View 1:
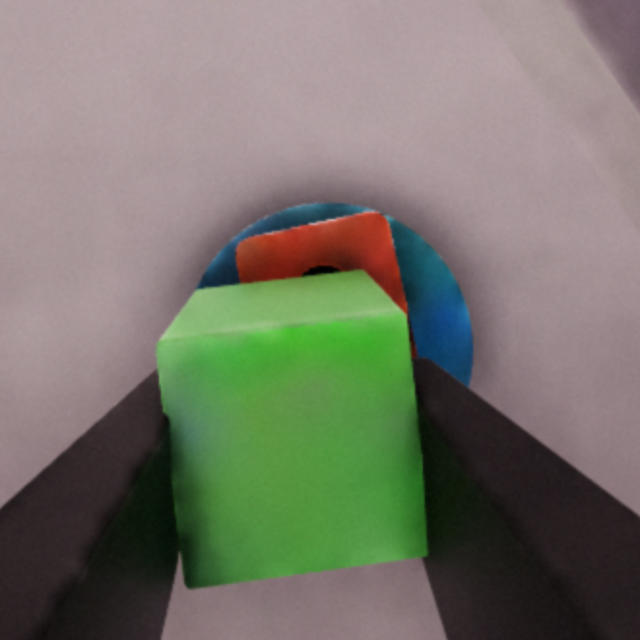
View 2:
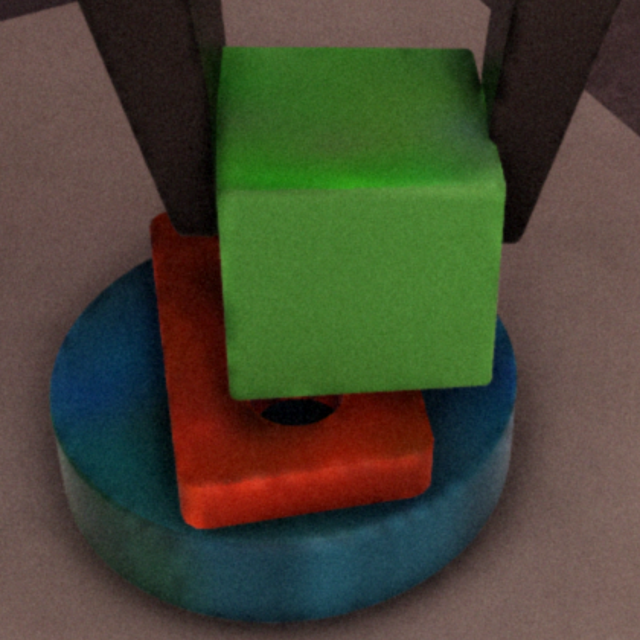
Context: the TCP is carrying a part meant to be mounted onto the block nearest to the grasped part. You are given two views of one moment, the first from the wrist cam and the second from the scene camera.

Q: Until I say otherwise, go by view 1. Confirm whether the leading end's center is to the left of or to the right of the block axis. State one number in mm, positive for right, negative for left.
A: -7.6
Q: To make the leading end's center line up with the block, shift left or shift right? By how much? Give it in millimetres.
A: Right, 7.6 mm
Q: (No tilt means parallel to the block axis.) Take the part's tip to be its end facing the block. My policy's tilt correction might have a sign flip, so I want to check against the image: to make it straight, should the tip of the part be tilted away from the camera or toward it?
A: The tip should be tilted away from the camera.
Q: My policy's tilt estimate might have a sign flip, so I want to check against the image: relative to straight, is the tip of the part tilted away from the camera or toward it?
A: The tip is tilted toward the camera.
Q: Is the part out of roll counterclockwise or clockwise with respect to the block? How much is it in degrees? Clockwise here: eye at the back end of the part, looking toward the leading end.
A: Clockwise, 5°
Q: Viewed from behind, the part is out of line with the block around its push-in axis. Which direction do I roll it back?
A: Counterclockwise
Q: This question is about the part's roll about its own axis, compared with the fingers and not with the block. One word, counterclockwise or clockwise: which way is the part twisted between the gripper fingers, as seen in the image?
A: counterclockwise
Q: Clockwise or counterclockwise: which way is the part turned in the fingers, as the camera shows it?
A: counterclockwise
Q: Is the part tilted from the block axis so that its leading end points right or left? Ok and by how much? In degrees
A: Right, 1°
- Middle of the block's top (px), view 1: (337, 357)
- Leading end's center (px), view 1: (289, 363)
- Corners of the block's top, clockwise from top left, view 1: (230, 241), (387, 207), (445, 475), (286, 513)
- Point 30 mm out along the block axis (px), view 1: (371, 435)
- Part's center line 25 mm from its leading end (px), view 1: (294, 442)
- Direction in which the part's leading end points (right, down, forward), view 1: [-0.04, -0.02, 1.00]
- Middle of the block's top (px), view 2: (284, 323)
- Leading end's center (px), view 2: (355, 315)
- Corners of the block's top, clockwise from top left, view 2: (146, 210), (369, 190), (440, 451), (177, 491)
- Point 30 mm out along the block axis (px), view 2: (274, 107)
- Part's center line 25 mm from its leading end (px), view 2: (356, 128)
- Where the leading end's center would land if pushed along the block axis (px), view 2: (355, 323)
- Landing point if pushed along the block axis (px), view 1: (289, 360)
